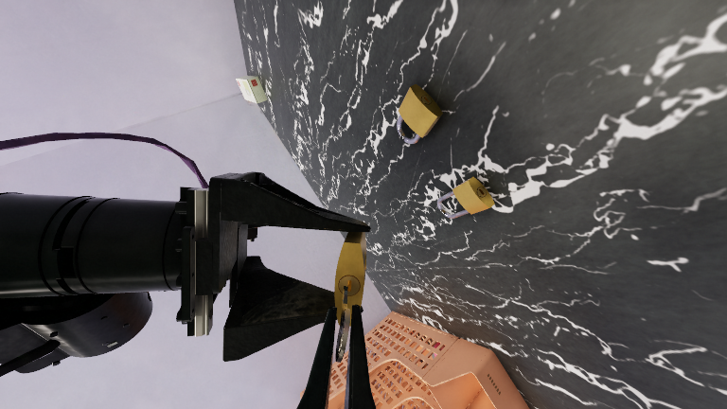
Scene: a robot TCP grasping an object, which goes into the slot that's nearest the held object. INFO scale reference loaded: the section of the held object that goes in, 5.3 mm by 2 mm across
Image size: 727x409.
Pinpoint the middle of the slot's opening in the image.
(349, 285)

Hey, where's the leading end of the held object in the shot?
(345, 287)

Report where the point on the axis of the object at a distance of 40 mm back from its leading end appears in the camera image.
(341, 349)

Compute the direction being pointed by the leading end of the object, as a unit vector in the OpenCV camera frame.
[-0.04, -0.24, 0.97]

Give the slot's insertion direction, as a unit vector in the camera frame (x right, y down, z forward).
[0.05, -0.13, 0.99]

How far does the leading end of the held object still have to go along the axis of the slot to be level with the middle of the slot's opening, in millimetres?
3.0 mm

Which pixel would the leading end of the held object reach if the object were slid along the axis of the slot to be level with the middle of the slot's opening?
(346, 284)

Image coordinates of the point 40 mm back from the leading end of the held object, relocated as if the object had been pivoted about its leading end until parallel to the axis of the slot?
(332, 339)

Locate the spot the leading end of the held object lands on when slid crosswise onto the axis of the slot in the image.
(348, 288)

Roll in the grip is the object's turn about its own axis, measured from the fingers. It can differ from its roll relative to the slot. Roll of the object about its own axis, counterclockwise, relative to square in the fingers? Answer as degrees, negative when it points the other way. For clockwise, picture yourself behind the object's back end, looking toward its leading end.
-6

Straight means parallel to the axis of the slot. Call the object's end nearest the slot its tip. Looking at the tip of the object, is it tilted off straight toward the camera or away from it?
Toward
